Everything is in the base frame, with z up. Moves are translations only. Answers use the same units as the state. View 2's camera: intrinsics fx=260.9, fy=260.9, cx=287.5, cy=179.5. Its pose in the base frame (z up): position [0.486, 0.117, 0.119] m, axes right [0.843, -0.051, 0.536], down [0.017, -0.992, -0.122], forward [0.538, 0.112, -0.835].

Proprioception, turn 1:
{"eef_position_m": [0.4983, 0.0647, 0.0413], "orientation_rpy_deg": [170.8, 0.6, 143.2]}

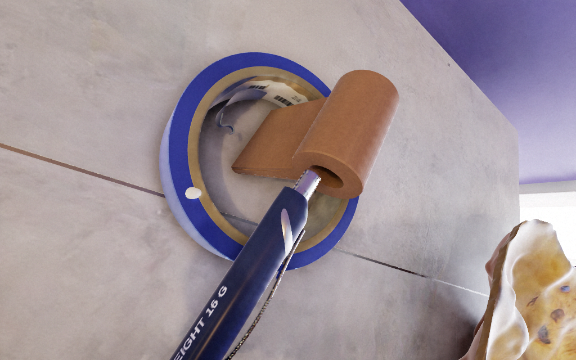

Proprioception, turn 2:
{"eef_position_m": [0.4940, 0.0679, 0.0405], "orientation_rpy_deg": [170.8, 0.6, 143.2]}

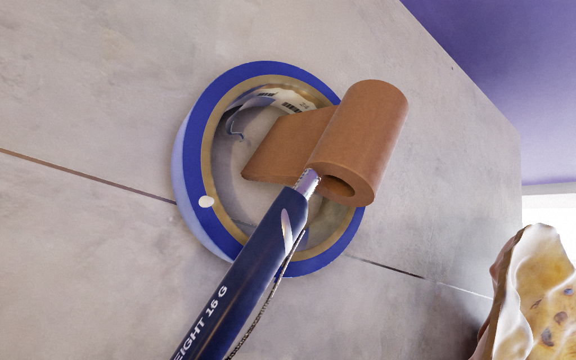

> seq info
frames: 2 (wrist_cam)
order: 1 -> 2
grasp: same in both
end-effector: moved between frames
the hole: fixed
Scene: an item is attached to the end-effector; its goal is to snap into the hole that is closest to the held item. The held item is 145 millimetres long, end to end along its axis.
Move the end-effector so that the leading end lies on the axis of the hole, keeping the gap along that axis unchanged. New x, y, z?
[0.5025, 0.0617, 0.0401]
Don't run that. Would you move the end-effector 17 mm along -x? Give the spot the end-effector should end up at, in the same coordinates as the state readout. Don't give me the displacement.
[0.4770, 0.0679, 0.0405]
